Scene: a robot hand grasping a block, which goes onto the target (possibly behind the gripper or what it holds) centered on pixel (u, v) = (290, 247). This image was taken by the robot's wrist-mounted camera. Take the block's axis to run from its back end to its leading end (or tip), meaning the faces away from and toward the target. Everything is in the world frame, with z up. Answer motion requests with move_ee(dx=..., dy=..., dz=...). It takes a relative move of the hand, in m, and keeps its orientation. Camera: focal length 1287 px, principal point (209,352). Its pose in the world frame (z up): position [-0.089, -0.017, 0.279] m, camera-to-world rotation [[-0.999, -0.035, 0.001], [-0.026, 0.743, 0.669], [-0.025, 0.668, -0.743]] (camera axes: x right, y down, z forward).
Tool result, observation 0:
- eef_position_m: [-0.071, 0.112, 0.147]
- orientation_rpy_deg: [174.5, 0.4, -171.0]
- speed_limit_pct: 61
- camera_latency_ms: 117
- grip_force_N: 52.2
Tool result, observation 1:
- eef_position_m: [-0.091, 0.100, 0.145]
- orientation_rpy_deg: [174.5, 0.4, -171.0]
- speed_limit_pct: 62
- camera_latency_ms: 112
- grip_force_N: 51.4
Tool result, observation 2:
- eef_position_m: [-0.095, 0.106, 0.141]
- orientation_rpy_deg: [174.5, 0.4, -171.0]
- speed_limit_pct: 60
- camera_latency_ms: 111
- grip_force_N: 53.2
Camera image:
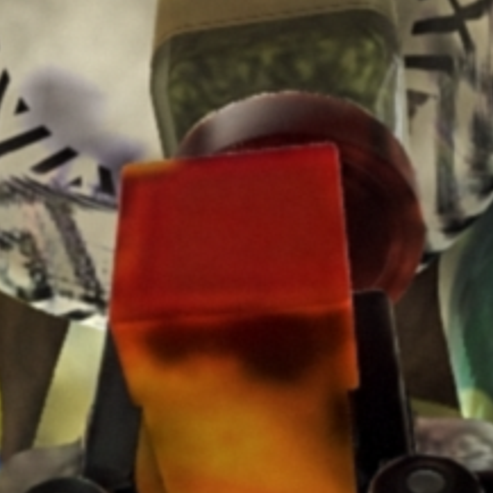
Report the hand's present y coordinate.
0.106
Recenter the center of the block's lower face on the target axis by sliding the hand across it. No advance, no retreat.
move_ee(dx=-0.006, dy=0.006, dz=0.000)
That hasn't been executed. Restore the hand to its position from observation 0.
move_ee(dx=0.024, dy=0.006, dz=0.006)
